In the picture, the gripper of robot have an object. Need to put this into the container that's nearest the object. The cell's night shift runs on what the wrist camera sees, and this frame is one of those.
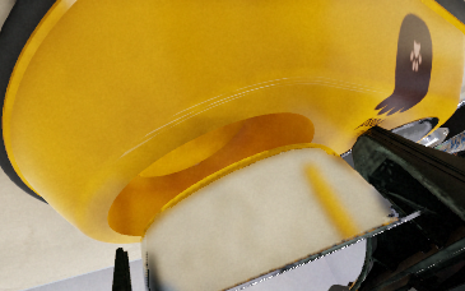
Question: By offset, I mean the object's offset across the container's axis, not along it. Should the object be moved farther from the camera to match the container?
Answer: Yes
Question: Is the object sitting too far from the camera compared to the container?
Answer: No
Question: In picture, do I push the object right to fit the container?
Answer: No
